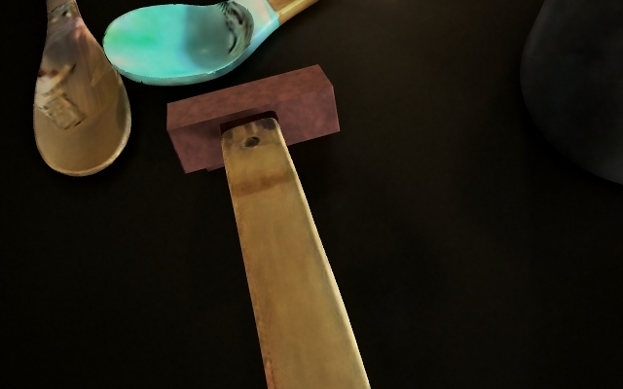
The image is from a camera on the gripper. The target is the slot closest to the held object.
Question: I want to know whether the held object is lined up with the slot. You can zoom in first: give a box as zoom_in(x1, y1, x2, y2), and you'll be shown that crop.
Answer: zoom_in(120, 60, 370, 310)
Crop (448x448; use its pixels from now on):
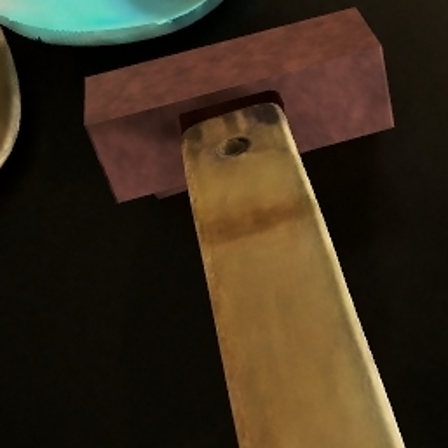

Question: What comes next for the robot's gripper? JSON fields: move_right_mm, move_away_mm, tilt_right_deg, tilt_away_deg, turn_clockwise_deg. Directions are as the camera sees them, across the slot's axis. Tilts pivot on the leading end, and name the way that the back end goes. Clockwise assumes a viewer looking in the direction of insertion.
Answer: {"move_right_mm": -0.1, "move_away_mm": 0.4, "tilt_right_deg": 1, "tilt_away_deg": -2, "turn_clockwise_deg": 3}
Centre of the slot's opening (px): (230, 117)
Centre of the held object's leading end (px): (232, 120)
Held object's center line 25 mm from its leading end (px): (246, 176)
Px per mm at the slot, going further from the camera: 3.7
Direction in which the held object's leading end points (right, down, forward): [-0.22, -0.59, 0.78]
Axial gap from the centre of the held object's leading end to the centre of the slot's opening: 2.9 mm
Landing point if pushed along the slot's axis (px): (230, 115)
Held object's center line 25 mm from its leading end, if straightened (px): (246, 173)
